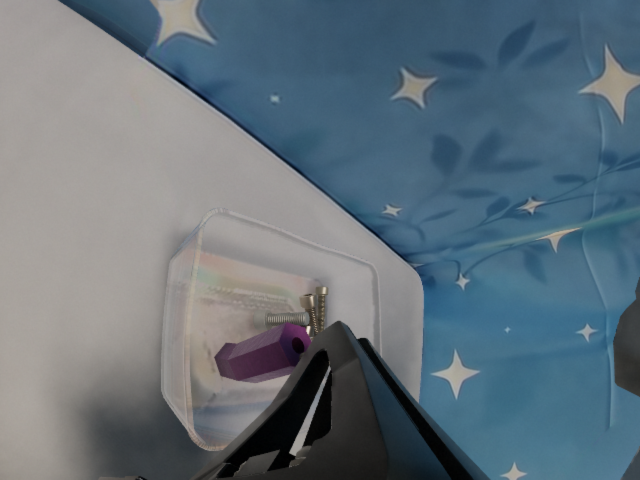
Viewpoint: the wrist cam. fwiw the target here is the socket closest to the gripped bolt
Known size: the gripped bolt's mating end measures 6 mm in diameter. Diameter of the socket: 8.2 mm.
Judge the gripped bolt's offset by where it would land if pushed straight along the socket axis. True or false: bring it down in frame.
False

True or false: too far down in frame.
True

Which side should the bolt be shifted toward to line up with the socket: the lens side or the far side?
the far side

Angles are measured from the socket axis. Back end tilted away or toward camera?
toward
